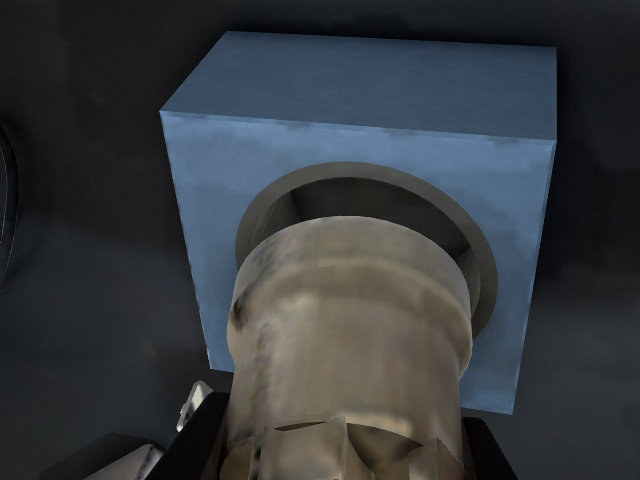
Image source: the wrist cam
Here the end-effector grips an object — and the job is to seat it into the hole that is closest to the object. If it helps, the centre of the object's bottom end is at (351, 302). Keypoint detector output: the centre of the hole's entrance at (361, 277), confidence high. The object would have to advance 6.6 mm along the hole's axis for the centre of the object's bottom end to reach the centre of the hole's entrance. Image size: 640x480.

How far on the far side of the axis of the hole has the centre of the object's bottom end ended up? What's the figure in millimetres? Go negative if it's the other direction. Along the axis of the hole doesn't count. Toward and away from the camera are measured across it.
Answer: 0
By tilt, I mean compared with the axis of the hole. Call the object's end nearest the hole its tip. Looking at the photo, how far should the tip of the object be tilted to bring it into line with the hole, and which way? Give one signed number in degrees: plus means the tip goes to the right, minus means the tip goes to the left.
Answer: 10°
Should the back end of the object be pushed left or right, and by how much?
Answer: Left, 10°
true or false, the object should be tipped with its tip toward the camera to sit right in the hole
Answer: false
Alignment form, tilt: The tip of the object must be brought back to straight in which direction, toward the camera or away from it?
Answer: The tip must be brought back 2° away from the camera.
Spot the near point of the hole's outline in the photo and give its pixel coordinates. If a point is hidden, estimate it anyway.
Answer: (390, 183)
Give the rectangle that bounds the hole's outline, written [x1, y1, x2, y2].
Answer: [250, 177, 479, 361]
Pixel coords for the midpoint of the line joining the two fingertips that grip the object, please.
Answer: (342, 427)
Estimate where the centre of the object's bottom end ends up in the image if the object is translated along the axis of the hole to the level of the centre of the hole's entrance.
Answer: (358, 278)
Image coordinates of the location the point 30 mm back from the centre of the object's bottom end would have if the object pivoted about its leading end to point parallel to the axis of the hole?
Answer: (308, 441)
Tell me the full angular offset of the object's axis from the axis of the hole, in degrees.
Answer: 10 degrees
